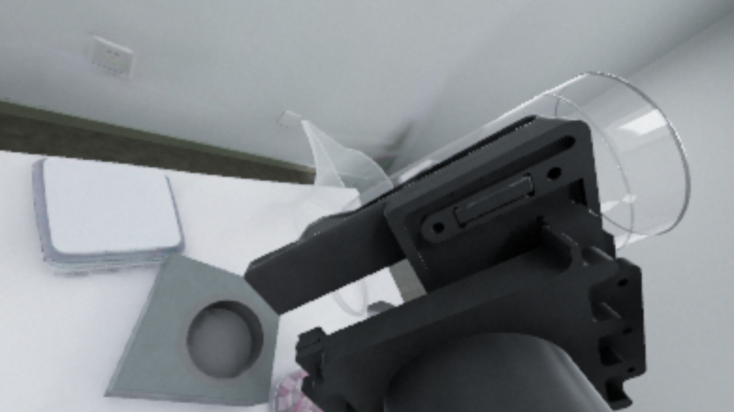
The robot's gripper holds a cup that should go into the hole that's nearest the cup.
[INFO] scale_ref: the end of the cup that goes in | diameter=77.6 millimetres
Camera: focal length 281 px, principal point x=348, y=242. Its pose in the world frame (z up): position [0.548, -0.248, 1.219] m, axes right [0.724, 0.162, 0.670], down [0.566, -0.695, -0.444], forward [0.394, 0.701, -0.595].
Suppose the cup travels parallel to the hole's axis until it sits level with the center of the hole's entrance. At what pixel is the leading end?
x=228, y=337

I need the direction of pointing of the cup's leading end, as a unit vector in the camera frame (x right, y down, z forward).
[-0.86, 0.40, 0.30]

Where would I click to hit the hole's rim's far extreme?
x=259, y=319

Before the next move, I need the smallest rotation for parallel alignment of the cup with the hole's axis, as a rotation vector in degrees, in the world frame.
[12, -16, 0]

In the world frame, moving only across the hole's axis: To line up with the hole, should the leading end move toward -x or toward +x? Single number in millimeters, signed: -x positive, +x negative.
0.1

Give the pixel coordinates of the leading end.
x=340, y=272

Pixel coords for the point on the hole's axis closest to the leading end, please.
x=340, y=271

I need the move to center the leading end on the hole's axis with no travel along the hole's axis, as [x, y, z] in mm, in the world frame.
[-0.1, 0.7, 0.0]

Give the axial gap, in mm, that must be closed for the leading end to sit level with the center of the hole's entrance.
Hard to tell at this size: roughly 167 to 201 mm. A closer look would settle it.

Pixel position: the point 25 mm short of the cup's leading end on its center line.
x=374, y=257

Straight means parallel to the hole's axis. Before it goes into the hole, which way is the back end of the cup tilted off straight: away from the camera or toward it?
The back end is tilted 19° away from the camera.

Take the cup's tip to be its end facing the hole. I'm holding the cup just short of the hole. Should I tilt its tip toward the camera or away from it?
Away from the camera.

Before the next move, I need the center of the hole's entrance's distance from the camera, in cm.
33.1 cm

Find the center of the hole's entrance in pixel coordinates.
x=228, y=337

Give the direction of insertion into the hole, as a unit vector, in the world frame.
[0.00, 0.00, -1.00]
